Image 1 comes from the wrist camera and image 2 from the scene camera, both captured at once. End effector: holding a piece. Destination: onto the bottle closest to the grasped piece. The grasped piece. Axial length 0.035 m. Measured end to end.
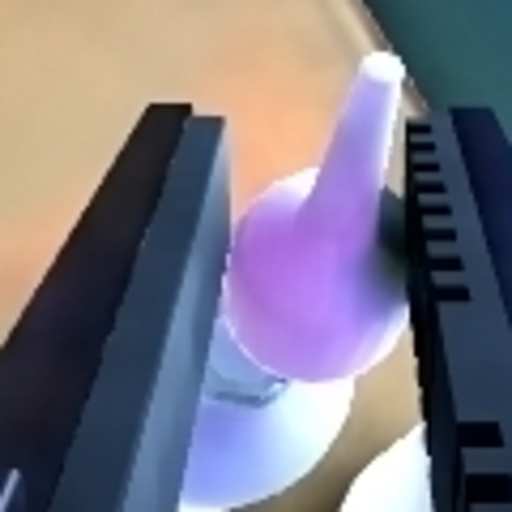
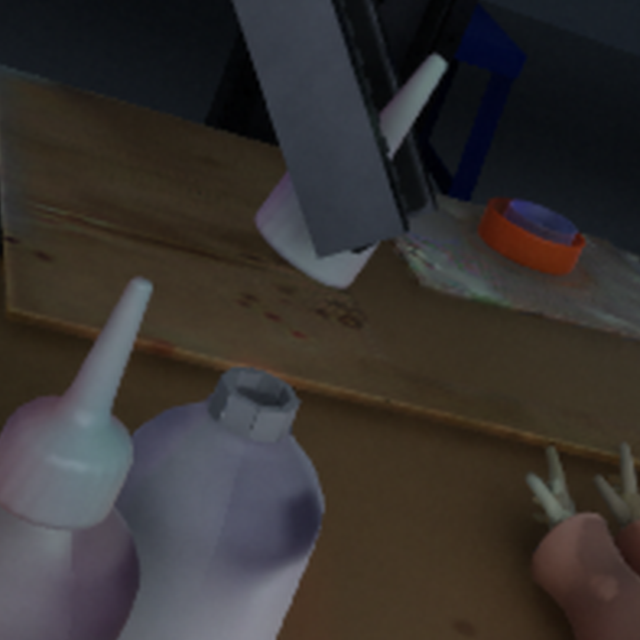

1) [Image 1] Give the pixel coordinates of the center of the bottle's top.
[244, 339]
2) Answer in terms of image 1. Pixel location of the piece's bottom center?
[313, 302]
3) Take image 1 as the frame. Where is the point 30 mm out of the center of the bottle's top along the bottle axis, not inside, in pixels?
[269, 267]
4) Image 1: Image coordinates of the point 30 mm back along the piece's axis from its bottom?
[364, 107]
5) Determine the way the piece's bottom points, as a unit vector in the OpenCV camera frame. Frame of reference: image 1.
[-0.18, 0.50, 0.85]
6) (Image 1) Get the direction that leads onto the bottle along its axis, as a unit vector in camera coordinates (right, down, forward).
[-0.19, 0.30, 0.93]
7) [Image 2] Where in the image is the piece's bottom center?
[300, 253]
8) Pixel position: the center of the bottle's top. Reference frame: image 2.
[261, 388]
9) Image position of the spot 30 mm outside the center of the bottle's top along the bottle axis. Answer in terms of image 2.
[332, 216]
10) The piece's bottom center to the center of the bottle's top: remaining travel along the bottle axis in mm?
24.5 mm
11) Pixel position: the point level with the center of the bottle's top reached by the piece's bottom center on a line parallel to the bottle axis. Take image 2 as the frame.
[242, 394]
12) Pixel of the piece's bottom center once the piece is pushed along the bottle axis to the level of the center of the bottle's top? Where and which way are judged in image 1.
[285, 354]
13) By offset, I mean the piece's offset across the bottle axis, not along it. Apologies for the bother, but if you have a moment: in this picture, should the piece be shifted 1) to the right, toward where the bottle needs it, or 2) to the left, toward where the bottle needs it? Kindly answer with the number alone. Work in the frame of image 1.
2
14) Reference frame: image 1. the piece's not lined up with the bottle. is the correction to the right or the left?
to the left
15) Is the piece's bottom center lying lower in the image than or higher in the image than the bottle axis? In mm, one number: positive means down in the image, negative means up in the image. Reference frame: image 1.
1.5
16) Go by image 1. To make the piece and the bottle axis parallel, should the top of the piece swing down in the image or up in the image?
down
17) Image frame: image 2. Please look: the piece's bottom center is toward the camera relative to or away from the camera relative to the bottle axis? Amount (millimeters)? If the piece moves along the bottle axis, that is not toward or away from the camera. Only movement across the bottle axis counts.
toward, 4.2 mm
